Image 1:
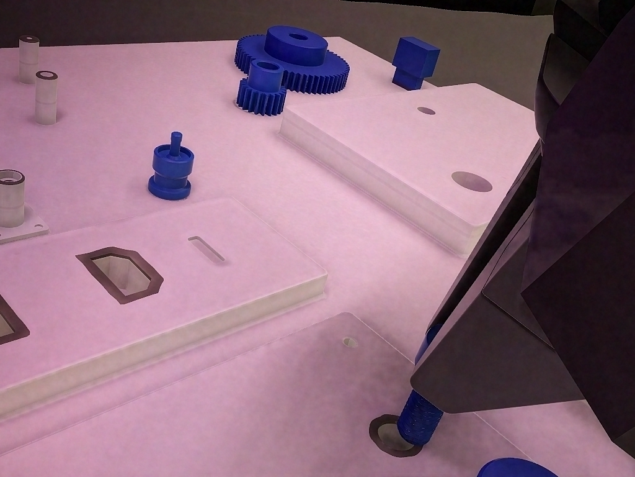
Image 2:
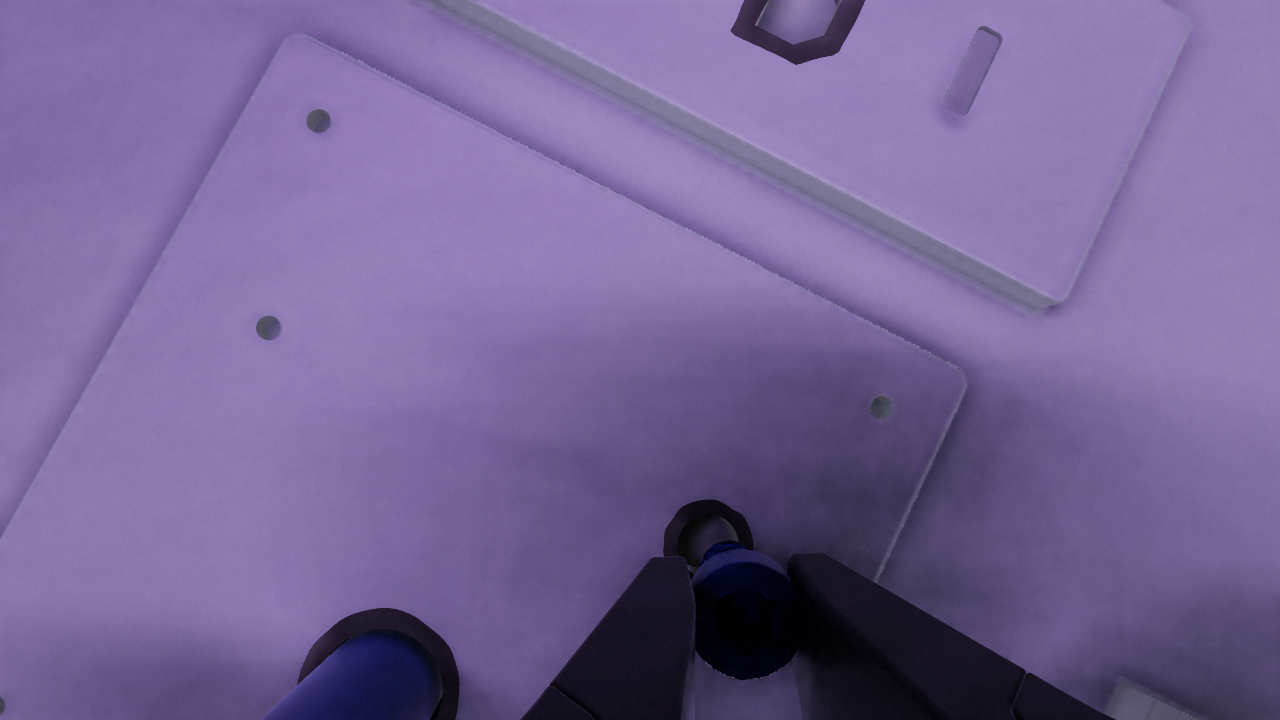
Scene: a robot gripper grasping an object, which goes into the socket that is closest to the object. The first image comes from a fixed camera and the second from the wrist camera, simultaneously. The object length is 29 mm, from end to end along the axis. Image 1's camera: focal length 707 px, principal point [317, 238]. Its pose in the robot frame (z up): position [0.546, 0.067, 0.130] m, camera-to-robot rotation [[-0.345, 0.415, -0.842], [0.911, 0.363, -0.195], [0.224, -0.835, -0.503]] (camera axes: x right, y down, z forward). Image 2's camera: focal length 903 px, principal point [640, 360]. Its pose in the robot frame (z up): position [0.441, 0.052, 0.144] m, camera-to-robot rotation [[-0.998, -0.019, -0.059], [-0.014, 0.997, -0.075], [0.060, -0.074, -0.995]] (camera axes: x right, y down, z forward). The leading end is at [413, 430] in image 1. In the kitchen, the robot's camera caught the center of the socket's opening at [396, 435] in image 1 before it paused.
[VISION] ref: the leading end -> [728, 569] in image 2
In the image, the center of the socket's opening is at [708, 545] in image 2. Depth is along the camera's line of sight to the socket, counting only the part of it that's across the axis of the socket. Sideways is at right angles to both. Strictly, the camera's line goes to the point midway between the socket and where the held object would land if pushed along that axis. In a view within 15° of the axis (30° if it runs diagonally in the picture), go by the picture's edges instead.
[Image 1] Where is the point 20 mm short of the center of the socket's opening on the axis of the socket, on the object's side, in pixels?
[423, 370]

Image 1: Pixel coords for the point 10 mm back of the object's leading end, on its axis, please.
[427, 403]

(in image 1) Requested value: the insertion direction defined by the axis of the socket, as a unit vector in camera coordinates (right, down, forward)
[-0.22, 0.83, 0.50]

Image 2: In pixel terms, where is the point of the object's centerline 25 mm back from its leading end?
[740, 613]

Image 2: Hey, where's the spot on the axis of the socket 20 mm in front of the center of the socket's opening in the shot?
[731, 568]

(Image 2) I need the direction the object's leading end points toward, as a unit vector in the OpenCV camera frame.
[0.05, 0.03, 1.00]

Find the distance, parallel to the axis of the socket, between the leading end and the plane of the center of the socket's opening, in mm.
0.8 mm

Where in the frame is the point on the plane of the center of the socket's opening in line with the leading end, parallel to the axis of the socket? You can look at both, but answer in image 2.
[728, 568]

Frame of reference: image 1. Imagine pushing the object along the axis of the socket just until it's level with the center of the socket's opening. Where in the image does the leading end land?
[412, 433]

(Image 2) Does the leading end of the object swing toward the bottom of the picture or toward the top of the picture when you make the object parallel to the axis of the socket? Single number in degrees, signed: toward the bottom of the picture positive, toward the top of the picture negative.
2

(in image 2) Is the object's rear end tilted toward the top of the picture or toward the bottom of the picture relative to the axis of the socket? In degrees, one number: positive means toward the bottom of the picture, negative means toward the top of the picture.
2

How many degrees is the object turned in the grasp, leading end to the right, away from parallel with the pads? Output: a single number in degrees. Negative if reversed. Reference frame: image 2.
4

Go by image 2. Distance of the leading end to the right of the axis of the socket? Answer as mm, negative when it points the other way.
2.7

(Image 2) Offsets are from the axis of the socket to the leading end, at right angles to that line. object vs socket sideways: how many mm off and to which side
2.7 mm, right

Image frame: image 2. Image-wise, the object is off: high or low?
Low

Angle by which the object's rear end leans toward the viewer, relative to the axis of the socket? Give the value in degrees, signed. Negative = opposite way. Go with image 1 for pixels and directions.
6
